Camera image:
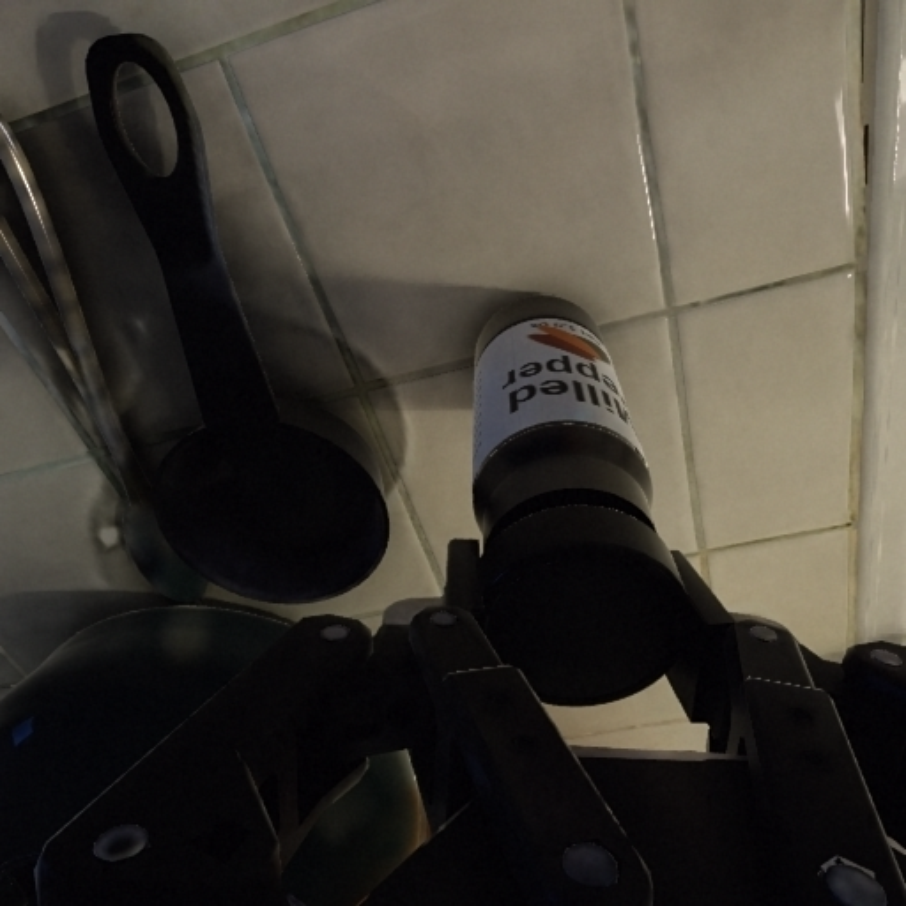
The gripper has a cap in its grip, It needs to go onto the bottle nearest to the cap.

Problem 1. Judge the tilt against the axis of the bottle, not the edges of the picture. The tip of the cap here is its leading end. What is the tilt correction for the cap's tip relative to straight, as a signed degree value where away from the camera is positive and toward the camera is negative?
-4°
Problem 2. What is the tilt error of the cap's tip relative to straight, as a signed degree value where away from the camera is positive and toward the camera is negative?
+4°
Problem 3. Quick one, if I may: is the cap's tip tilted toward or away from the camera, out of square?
Away
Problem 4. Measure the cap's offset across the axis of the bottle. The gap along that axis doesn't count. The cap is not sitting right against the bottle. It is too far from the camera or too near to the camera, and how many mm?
Too far from the camera, by 2.5 mm.
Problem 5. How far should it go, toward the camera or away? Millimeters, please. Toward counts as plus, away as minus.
+2.5 mm
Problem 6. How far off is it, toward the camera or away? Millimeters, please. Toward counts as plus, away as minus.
-2.5 mm
